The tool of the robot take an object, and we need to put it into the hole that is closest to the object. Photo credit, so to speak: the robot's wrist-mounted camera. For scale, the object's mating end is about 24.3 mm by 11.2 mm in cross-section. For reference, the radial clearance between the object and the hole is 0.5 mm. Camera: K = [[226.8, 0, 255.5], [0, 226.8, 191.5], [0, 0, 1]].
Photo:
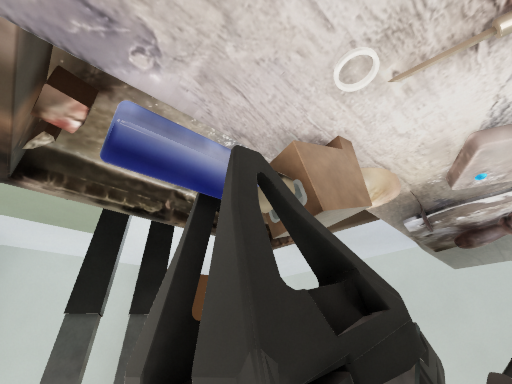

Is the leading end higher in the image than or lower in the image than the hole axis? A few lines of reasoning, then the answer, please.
Leading end at (279, 196), hole at (284, 202)
Gap along the axis ≈ 4.8 mm
Pushed straight in, it lands at (285, 196)
Its miss has a component of 5.7 px up in the image
Scale that way ≈ 1.84 px/mm
Offset = 5.7 / 1.84 = 3.1 mm
So: higher
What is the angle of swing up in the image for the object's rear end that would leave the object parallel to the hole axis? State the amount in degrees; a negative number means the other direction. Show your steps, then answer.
Leading end at (279, 196)
50 mm back along its center line: (192, 160)
If it were straight, that would be at (187, 199)
The difference has a component of 39.0 px up in the image
At about 2.49 px/mm, that's 39.0 / 2.49 = 15.7 mm
Its rear end leans asin(15.7 / 50) = 18° that way, so its leading end points down in the image
So: -18
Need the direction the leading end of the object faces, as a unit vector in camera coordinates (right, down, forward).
[0.77, 0.30, 0.57]
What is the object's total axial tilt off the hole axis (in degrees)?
18
